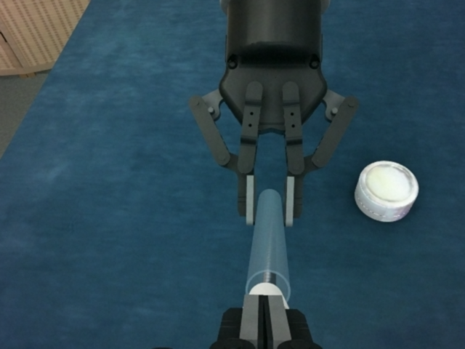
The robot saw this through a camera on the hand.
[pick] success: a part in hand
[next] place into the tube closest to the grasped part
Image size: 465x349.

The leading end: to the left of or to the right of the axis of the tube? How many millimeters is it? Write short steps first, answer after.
Leading end at [265, 299], tube at [267, 291]
Gap along the axis ≈ 14.4 mm
Pushed straight in, it lands at [266, 285]
Its miss has a component of 2.0 px to the left
Scale that way ≈ 2.15 px/mm
Offset = 2.0 / 2.15 = 0.9 mm
Answer: 0.9 mm left
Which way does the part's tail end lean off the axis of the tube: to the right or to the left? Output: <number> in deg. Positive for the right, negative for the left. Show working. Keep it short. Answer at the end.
Leading end at [265, 299]
10 mm back along its center line: [265, 308]
If it were straight, that would be at [265, 310]
The difference has a component of 0.2 px to the right
At about 2.46 px/mm, that's 0.2 / 2.46 = 0.1 mm
Its tail end leans asin(0.1 / 10) = 1° that way, so its leading end points to the left
Answer: 1
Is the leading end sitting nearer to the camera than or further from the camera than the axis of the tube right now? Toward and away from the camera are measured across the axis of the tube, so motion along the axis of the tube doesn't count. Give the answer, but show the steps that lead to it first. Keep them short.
Leading end at [265, 299], tube at [267, 291]
Gap along the axis ≈ 14.4 mm
Pushed straight in, it lands at [266, 285]
Its miss has a component of 6.3 px nearer to the camera
Scale that way ≈ 2.02 px/mm
Offset = 6.3 / 2.02 = 3.1 mm
Answer: Nearer
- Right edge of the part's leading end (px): [283, 299]
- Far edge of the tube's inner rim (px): [267, 310]
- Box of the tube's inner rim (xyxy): [248, 272, 287, 310]
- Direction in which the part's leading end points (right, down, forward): [0.08, -0.07, 0.99]
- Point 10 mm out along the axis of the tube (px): [267, 301]
